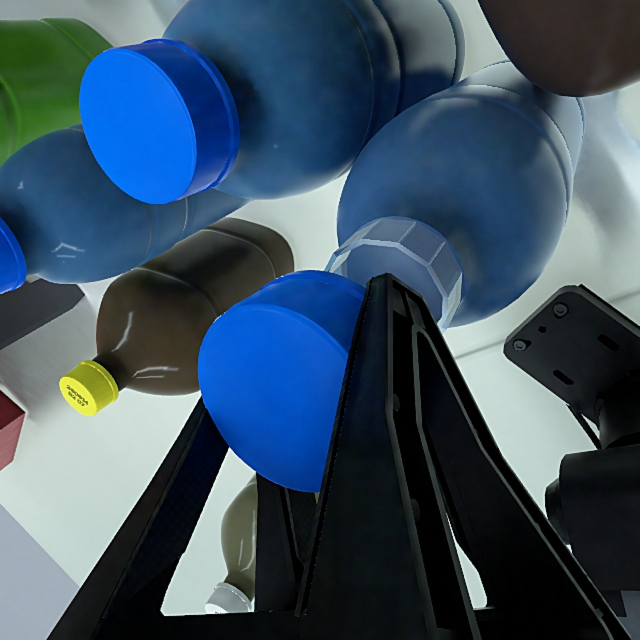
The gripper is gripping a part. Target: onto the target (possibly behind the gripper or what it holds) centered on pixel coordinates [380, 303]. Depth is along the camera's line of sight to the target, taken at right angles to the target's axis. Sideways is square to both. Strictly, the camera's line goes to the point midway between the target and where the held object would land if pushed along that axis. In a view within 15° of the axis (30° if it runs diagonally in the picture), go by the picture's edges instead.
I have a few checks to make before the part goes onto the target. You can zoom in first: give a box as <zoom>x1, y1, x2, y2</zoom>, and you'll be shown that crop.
<zoom>190, 190, 490, 490</zoom>
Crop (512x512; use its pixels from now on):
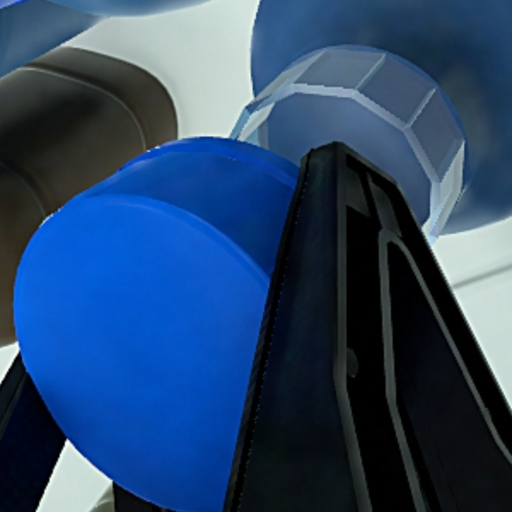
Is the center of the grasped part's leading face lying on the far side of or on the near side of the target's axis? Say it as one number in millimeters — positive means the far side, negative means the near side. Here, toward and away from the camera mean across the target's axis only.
2
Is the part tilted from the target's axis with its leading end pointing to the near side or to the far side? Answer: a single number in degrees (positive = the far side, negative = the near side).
6
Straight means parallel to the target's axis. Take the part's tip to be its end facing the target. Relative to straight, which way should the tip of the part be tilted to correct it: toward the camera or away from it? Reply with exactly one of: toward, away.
toward
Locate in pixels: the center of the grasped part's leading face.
(228, 297)
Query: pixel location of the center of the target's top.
(325, 193)
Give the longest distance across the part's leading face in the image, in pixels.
334 px
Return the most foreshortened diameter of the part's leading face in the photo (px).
261 px
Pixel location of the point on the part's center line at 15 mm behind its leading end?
(167, 349)
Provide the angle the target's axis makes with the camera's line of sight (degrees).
35 deg
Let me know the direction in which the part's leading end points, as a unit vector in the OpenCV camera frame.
[0.48, -0.34, 0.81]
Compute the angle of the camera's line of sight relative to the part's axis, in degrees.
39 deg
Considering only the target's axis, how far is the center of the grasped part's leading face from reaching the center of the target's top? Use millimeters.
30 mm
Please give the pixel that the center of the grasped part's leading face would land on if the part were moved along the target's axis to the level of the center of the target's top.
(309, 193)
